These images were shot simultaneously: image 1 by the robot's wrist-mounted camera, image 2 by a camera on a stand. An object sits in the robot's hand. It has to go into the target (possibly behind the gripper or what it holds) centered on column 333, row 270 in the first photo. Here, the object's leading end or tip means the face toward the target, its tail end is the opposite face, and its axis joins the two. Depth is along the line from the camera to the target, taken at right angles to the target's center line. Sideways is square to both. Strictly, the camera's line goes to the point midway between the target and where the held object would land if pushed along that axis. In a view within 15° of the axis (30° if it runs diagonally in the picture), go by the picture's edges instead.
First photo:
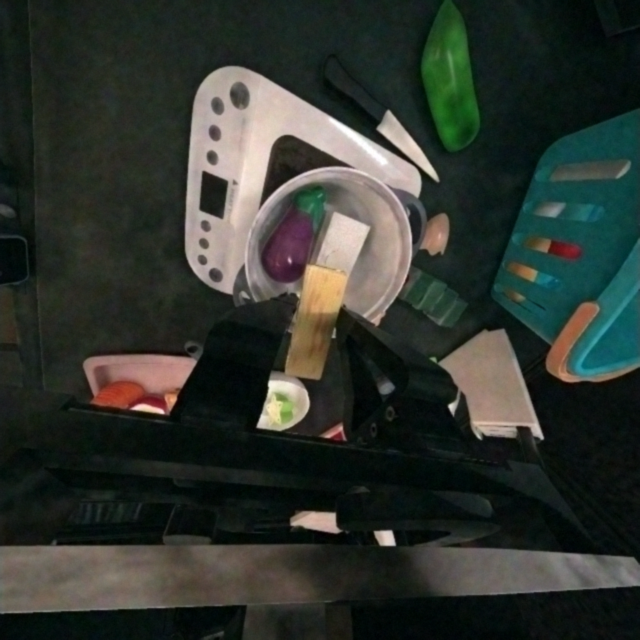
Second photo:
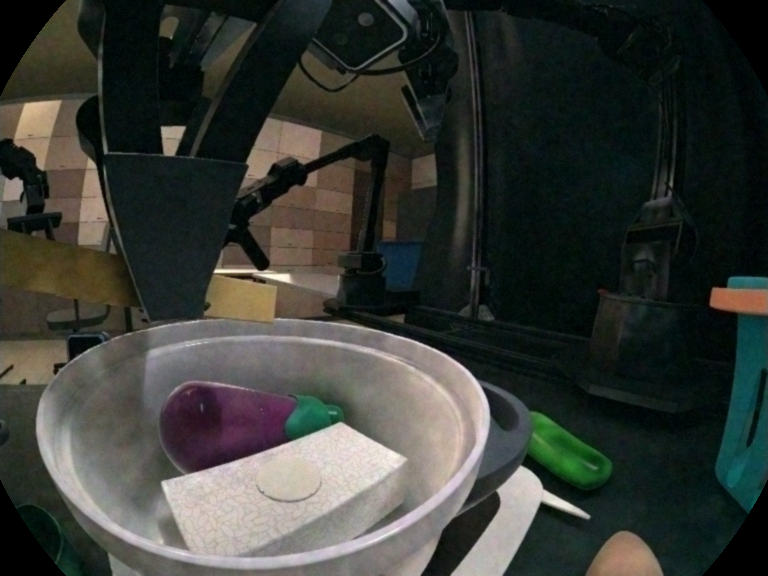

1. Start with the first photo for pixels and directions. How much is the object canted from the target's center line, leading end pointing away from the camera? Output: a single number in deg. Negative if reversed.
+13

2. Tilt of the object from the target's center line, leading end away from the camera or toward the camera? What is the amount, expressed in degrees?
away, 13°

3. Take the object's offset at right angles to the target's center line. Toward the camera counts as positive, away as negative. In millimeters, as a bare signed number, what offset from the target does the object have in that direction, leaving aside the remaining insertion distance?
-20

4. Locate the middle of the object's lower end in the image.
(313,322)

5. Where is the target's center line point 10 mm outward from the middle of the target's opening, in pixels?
(337,275)

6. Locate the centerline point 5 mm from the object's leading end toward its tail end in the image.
(314,325)

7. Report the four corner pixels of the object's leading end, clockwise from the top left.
(307,262), (345,271), (318,372), (284,368)

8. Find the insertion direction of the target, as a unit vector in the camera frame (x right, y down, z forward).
[-0.19, -0.52, 0.83]

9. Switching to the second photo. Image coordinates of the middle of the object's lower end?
(122,305)

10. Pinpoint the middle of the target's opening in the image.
(257,369)

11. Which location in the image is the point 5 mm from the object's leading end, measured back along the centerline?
(125,283)

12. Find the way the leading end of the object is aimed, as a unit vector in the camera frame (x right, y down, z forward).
[-0.07, 0.99, -0.13]

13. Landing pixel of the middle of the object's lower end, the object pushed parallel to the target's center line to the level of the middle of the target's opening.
(132,381)

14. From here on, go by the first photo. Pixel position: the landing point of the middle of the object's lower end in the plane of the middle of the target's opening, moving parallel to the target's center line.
(309,309)
